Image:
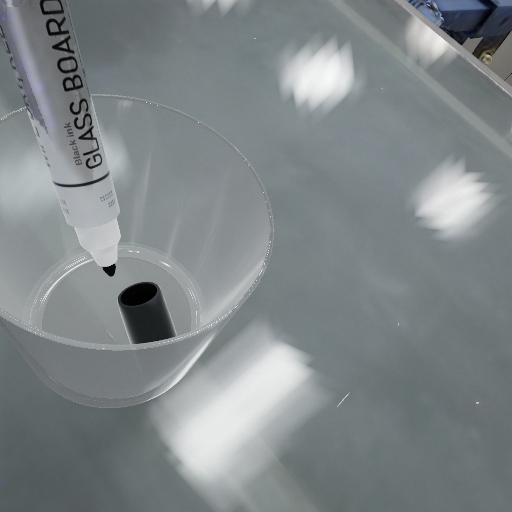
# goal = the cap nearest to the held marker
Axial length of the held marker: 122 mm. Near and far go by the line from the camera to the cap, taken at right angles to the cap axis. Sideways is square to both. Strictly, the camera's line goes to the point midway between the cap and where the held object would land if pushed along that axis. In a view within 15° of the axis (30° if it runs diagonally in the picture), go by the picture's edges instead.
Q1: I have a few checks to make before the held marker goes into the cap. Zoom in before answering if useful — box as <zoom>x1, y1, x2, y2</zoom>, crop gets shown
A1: <zoom>40, 190, 190, 340</zoom>
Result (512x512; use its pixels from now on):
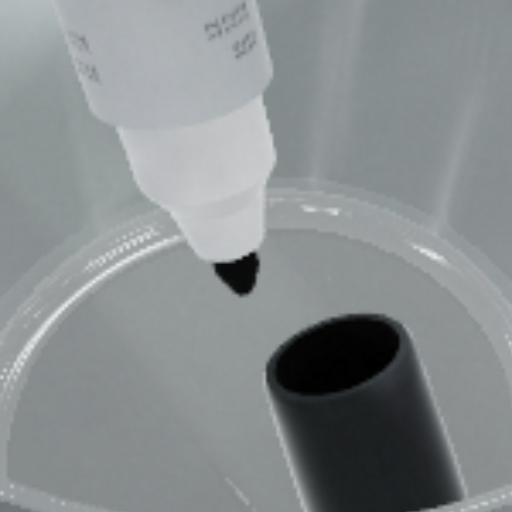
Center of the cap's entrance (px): (337, 355)
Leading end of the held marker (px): (245, 292)
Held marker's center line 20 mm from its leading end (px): (194, 123)
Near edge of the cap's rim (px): (350, 388)
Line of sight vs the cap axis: 57°
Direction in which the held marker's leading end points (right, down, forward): [0.01, 0.81, 0.59]
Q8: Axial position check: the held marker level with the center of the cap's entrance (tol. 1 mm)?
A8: No
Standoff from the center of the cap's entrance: 11.4 mm
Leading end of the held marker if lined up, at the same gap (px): (308, 268)
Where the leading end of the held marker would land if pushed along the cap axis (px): (277, 380)
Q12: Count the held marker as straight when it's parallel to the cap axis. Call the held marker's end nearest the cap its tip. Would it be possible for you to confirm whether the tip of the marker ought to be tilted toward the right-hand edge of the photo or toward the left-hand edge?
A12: It ought to be tilted toward the right-hand edge.
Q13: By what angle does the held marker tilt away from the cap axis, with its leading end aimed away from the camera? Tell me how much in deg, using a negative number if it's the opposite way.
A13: 6
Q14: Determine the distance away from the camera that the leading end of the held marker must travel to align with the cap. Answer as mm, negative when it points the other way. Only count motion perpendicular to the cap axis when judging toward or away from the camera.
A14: 0.7
